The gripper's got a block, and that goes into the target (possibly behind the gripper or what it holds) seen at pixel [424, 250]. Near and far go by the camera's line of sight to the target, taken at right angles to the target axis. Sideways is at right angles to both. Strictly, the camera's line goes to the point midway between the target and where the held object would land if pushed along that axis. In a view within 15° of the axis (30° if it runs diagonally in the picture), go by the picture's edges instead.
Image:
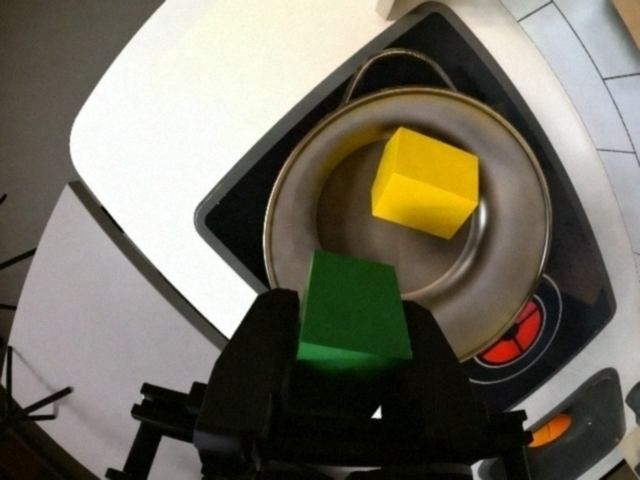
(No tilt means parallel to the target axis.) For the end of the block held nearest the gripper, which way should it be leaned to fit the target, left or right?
right
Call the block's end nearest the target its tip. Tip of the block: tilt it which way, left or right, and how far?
8° to the left
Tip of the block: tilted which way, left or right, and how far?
8° to the right
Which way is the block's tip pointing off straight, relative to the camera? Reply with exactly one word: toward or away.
toward
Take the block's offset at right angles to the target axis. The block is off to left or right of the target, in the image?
Left
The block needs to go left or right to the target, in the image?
Right
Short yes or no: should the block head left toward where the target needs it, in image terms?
No
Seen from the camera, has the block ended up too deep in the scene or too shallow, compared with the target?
Too deep
